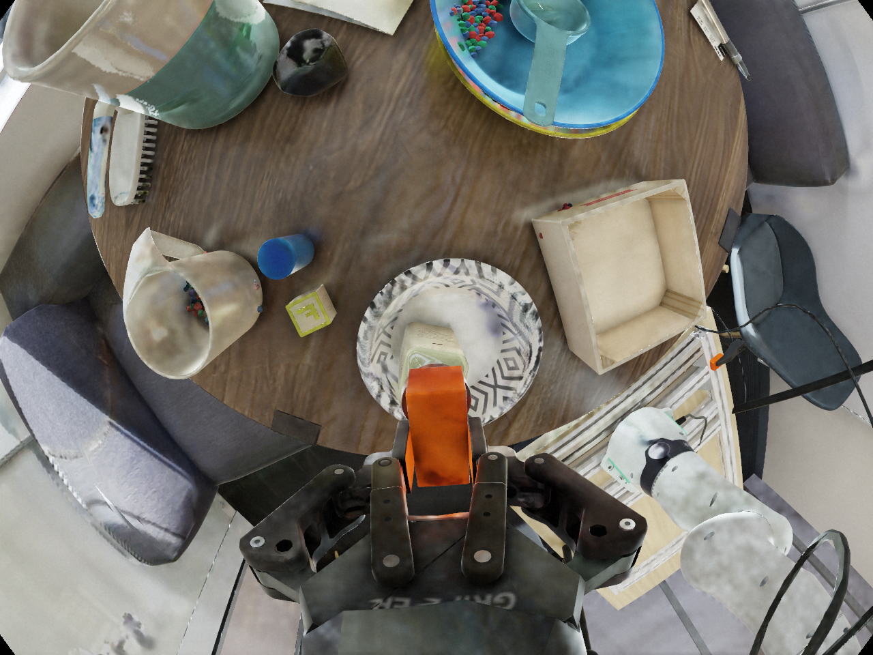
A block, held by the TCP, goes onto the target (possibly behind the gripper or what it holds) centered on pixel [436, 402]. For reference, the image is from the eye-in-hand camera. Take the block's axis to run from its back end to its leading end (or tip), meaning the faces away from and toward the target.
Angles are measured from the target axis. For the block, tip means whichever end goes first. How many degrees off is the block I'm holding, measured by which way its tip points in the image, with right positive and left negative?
5°
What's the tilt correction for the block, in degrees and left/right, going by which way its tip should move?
5° left
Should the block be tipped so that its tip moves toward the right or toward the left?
Its tip should move toward the left.
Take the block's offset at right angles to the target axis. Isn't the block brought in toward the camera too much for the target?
Yes
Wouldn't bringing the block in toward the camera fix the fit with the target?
No
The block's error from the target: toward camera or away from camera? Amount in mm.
Toward camera, 3.2 mm.
